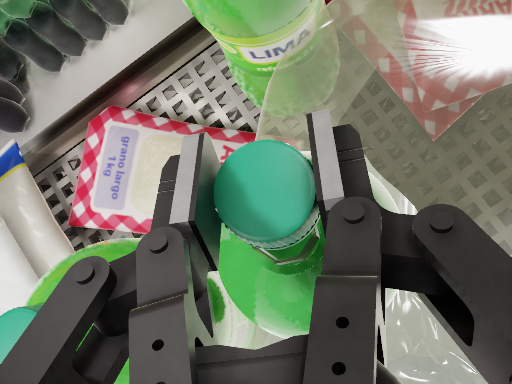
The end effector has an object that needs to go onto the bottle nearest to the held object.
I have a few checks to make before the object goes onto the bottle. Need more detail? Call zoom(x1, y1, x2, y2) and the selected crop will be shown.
zoom(200, 100, 390, 290)
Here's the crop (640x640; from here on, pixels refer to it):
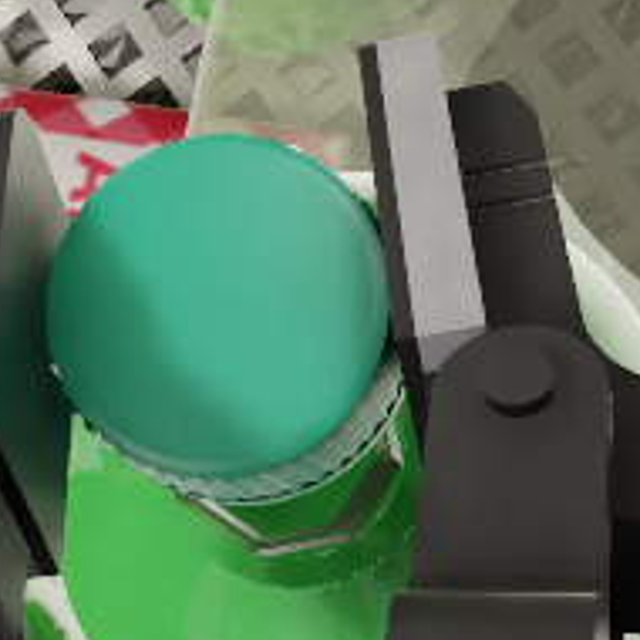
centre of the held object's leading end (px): (246, 336)
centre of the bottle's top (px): (273, 433)
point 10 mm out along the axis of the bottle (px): (258, 423)
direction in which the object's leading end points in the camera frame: [0.20, 0.20, 0.96]
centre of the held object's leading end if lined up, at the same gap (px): (219, 400)
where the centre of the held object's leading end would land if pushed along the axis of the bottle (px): (296, 378)
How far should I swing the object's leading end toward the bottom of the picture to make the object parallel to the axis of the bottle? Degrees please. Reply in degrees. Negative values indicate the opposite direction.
-1.9
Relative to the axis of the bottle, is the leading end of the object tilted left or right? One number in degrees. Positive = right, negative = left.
-0.3
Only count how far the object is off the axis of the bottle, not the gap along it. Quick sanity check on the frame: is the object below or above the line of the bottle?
Above
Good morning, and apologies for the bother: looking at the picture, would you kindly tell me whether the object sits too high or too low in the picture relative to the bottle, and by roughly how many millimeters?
Too high, by 6.0 mm
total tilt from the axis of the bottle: 1.9 degrees
